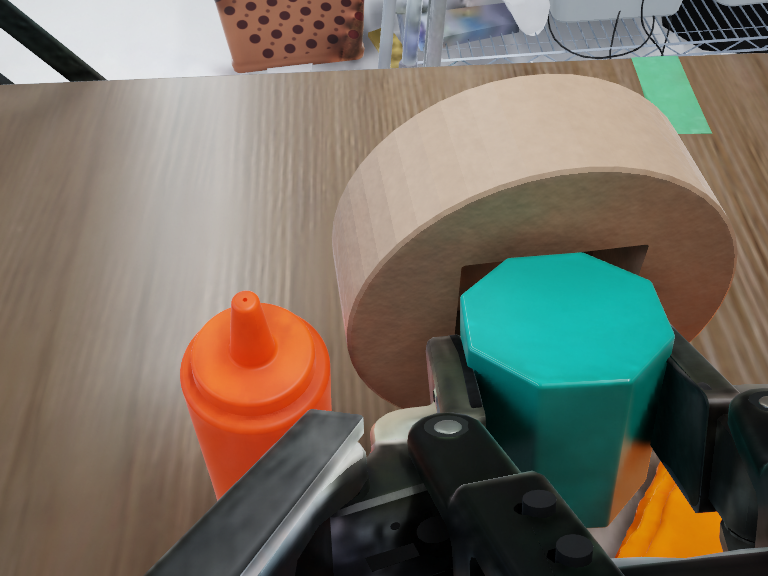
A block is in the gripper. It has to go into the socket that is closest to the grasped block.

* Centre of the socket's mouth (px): (542, 318)
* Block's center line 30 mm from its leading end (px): (571, 431)
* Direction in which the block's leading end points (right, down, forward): [-0.05, -0.60, 0.80]
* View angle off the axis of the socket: 54.9°
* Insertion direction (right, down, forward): [-0.15, -0.75, 0.64]
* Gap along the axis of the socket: 10.7 mm
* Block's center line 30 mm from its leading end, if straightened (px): (581, 449)
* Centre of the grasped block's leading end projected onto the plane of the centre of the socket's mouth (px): (526, 291)
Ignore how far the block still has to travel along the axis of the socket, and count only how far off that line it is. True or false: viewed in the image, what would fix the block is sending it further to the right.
True
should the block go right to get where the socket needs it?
yes
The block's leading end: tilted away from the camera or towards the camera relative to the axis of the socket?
Away
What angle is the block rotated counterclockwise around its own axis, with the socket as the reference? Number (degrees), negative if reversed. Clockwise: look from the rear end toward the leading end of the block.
+2.0
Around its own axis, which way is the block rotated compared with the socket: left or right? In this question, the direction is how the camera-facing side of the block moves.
Left
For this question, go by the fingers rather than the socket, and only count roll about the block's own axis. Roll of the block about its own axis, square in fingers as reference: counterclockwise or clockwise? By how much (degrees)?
Counterclockwise, 0.2°
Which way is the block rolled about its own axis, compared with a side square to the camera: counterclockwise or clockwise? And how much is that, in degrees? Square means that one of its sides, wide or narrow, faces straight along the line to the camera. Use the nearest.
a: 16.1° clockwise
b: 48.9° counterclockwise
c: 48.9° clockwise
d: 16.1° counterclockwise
a
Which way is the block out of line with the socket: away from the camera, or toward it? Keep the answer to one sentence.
It is out of line toward the camera.
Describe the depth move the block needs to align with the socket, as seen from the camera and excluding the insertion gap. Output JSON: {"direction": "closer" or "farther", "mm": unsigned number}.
{"direction": "farther", "mm": 12.0}
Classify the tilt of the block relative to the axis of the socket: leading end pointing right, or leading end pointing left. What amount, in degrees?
Right, 1.1°
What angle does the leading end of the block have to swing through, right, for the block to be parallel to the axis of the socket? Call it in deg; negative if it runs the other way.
-1.1
